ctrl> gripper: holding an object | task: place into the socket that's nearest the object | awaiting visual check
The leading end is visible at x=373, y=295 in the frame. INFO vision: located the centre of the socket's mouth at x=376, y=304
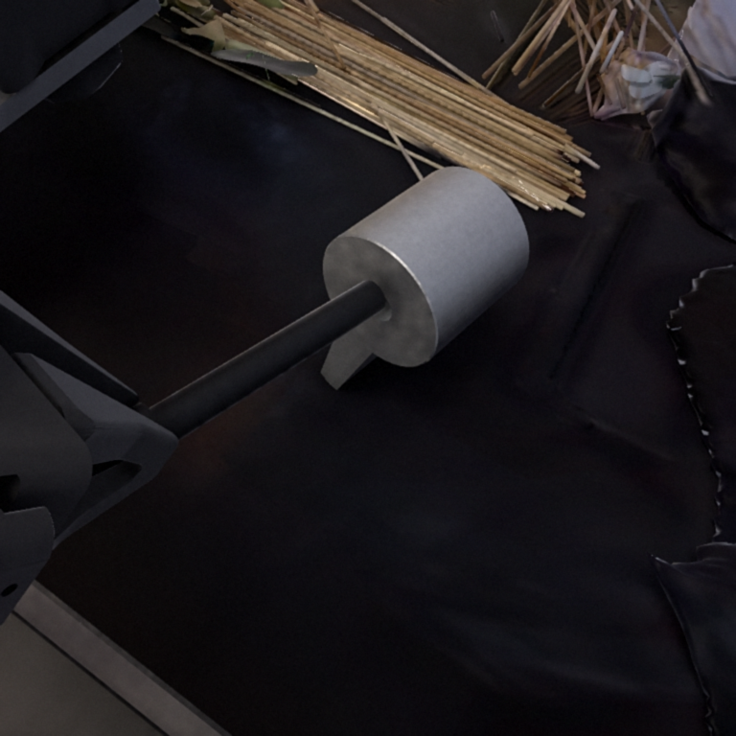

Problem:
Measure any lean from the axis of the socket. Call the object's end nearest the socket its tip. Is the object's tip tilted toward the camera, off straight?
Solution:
No.
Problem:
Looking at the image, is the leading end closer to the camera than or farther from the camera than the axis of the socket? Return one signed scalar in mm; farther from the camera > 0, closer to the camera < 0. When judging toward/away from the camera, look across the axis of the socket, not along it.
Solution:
-10
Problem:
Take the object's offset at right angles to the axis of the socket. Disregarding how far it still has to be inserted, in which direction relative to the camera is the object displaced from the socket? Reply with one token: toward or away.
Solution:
toward
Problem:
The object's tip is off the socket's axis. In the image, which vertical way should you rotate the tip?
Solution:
Up
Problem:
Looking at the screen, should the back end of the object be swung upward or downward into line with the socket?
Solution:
downward
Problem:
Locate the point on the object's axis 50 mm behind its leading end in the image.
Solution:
x=264, y=361
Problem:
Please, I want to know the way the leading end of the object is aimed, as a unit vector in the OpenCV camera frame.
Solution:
[0.69, -0.47, 0.55]
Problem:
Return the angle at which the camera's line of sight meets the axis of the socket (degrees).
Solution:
57°
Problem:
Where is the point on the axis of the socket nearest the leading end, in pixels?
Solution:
x=366, y=312
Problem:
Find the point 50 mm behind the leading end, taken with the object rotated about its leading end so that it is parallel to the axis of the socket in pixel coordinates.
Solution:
x=269, y=374
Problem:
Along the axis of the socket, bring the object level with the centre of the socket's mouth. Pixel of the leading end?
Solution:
x=383, y=287
